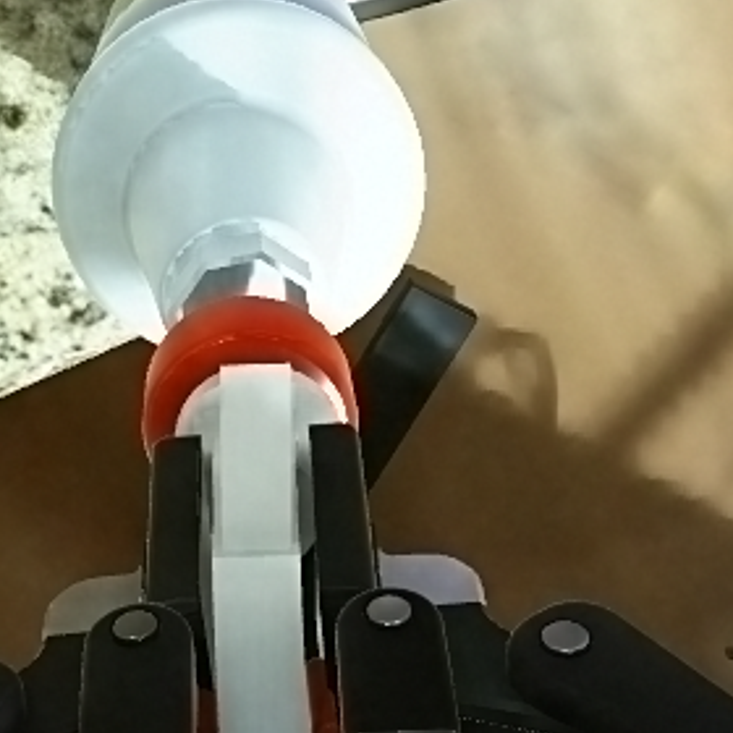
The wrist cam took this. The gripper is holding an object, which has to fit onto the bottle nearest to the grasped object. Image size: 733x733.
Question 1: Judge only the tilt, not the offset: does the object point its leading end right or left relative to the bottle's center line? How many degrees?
0 degrees
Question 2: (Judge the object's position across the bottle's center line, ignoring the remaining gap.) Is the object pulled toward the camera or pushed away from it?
pushed
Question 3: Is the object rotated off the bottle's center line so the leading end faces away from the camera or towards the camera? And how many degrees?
1 degree towards
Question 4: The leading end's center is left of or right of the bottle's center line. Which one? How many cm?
0.0 cm
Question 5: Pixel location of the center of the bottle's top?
(245, 325)
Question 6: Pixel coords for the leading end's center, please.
(248, 391)
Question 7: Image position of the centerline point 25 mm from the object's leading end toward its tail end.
(252, 462)
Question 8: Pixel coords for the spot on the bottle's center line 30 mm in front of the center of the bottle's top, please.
(249, 394)
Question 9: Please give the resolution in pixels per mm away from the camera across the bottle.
5.4
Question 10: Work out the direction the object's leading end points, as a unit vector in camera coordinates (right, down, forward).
[-0.03, -0.35, 0.94]
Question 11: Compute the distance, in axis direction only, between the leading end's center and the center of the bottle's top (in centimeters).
2.4
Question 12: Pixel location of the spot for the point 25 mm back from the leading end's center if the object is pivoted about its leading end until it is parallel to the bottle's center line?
(252, 460)
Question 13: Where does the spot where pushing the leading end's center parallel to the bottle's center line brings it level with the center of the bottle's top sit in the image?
(245, 337)
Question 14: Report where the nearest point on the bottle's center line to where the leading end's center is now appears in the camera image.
(248, 378)
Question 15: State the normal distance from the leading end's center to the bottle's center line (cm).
0.2
